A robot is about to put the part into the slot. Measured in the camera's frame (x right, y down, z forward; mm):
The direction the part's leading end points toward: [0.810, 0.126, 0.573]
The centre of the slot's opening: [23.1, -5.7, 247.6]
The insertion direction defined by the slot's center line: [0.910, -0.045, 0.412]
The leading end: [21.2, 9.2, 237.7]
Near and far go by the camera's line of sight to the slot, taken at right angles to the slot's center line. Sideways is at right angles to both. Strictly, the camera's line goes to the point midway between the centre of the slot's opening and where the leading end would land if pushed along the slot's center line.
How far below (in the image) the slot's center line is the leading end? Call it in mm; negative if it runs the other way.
15
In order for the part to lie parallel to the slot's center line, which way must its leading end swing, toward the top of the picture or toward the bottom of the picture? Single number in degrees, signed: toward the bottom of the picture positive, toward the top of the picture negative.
-9
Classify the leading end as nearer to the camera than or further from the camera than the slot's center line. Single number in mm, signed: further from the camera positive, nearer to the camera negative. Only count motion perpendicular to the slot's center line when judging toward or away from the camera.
-8
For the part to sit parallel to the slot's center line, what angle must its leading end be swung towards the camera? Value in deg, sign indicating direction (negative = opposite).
11
